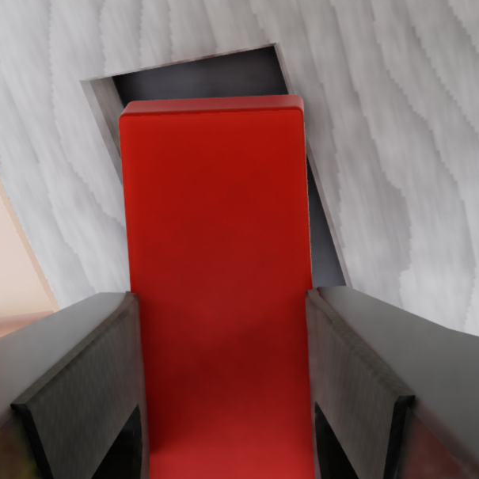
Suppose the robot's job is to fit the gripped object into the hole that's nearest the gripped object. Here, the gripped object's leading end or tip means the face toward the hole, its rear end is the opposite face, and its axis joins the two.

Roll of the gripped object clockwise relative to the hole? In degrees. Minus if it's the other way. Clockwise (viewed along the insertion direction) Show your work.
Across its leading end, its midline runs from (140, 288) to (312, 285)
Matched to the hole, that would run from (142, 303) to (310, 270)
So it's rolled about 11° clockwise
So: 11
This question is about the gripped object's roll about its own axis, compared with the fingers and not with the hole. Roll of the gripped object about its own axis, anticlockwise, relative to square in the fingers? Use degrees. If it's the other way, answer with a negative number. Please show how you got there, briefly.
Across its leading end, its midline runs from (140, 288) to (312, 285)
Square in the fingers, that would run from (140, 288) to (312, 286)
So it's rolled about 0°
So: 0
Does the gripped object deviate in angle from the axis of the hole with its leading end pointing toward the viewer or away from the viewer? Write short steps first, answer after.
If it were straight, the gripped object would be seen about 45° from end-on
It's seen about 21° from end-on
Its rear end leans 45 - 21 = 24° toward the viewer, so its leading end points away from the viewer
So: away
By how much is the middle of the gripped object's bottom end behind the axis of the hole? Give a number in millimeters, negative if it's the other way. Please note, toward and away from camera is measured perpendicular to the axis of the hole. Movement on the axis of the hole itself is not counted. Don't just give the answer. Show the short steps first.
Leading end at (225, 287), hole at (233, 222)
Gap along the axis ≈ 10.9 mm
Pushed straight in, it lands at (232, 221)
Its miss has a component of 1.1 px toward the viewer
Scale that way ≈ 6.39 px/mm
Offset = 1.1 / 6.39 = 0.2 mm
So: -0.2
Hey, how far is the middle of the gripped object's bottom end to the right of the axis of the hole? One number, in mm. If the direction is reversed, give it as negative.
-0.1
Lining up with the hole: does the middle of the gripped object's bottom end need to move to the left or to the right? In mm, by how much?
right, 0.1 mm
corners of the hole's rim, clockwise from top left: (83, 82), (276, 45), (367, 348), (198, 367)
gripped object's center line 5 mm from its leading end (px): (222, 304)
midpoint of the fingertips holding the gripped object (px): (225, 346)
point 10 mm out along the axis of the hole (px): (226, 282)
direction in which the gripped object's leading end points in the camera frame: [0.13, -0.15, 0.98]
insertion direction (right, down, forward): [0.15, -0.53, 0.84]
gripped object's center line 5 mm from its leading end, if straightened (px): (221, 320)
